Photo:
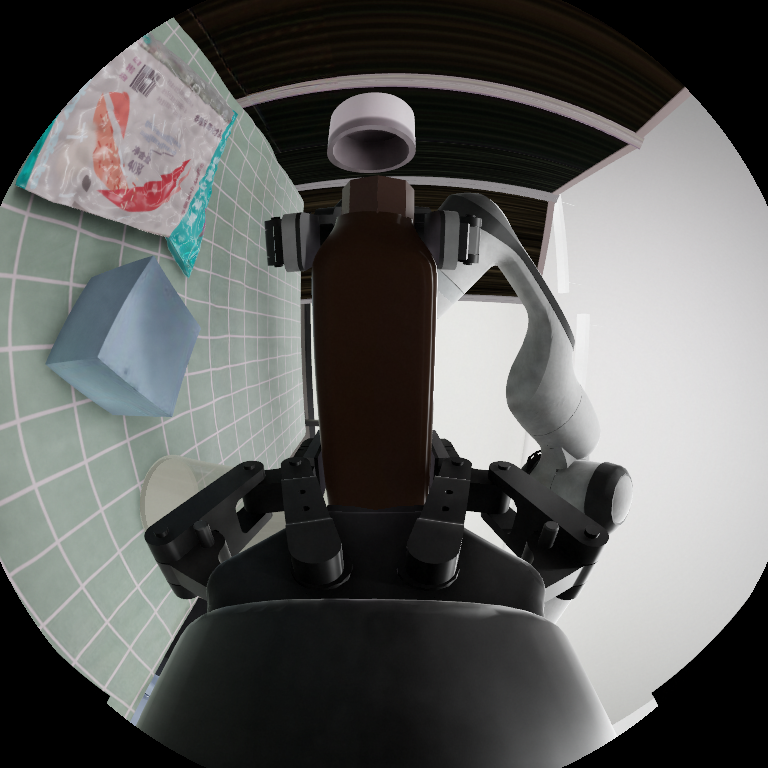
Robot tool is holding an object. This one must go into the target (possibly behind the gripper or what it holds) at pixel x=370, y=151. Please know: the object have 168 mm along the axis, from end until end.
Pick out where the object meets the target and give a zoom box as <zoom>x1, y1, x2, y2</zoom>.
<zoom>180, 70, 610, 500</zoom>
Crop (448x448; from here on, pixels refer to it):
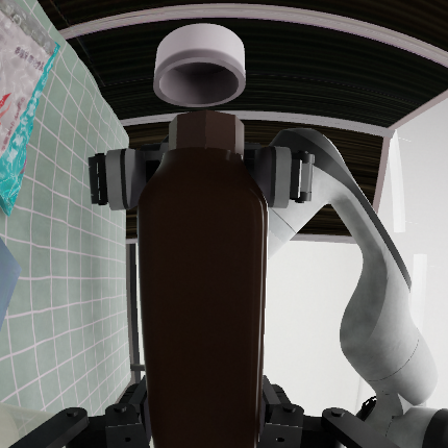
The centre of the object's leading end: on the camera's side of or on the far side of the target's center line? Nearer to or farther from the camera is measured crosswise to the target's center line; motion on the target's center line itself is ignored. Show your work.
Leading end at (206, 123), target at (198, 85)
Gap along the axis ≈ 15.6 mm
Pushed straight in, it lands at (206, 93)
Its miss has a component of 9.0 px away from the camera
Scale that way ≈ 1.25 px/mm
Offset = 9.0 / 1.25 = 7.2 mm
Answer: far side
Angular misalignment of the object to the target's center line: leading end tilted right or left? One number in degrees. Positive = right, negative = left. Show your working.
Leading end at (206, 123)
50 mm back along its center line: (205, 240)
If it were straight, that would be at (207, 239)
The difference has a component of 2.0 px left
At about 2.54 px/mm, that's 2.0 / 2.54 = 0.8 mm
Its rear end leans asin(0.8 / 50) = 1° that way, so its leading end points right
Answer: 1
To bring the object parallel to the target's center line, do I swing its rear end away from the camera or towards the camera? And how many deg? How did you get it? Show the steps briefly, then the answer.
If it were straight, the object would be seen about 62° from end-on
It's seen about 69° from end-on
Its rear end leans 69 - 62 = 7° away from the camera, so its leading end points towards the camera
Answer: 7° towards
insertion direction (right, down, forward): [-0.01, -0.98, -0.18]
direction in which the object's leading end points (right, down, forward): [0.01, -0.95, -0.30]
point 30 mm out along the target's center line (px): (198, 146)
